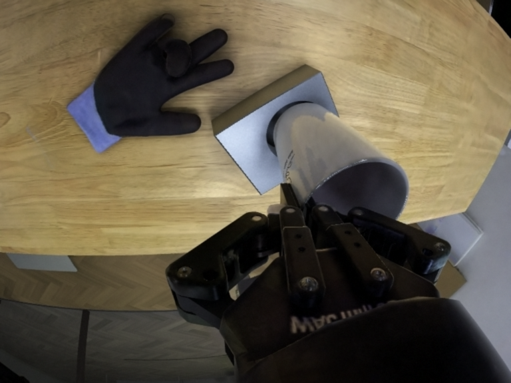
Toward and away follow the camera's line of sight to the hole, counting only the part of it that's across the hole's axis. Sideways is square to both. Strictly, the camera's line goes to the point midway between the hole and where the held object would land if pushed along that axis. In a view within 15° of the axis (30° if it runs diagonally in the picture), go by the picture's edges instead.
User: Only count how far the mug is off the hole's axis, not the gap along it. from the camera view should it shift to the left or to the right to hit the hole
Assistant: to the left
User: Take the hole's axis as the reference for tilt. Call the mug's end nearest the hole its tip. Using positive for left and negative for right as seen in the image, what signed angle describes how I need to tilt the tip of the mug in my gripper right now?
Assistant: 3°
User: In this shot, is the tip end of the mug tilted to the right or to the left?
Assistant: It's tilted to the right.
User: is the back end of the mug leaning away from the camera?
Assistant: no
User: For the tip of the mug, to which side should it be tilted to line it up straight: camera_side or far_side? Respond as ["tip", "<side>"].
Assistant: ["tip", "camera_side"]
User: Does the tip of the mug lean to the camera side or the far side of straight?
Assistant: It leans to the far side, by 6°.
